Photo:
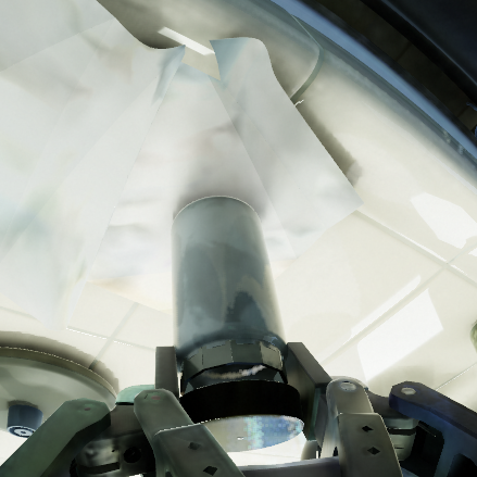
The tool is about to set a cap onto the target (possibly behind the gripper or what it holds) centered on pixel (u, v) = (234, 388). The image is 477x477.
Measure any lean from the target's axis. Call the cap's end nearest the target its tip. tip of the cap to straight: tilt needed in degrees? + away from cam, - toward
+5°
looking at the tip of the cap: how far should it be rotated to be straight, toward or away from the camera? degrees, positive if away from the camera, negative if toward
+5°
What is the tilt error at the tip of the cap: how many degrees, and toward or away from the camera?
5° toward the camera
